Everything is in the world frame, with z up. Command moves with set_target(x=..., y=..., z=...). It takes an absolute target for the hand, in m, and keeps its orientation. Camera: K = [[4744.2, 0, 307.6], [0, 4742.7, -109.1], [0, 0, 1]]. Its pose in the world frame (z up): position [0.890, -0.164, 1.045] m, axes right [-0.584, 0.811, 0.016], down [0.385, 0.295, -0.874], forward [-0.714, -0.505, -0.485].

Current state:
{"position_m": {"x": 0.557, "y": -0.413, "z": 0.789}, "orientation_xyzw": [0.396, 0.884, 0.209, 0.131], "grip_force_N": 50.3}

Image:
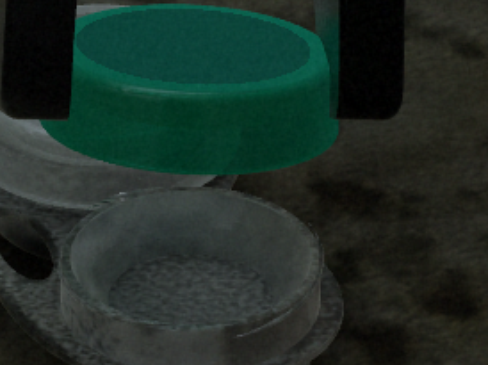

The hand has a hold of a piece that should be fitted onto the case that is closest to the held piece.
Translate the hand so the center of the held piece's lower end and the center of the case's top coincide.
set_target(x=0.558, y=-0.412, z=0.774)
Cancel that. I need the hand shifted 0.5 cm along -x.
set_target(x=0.552, y=-0.413, z=0.789)
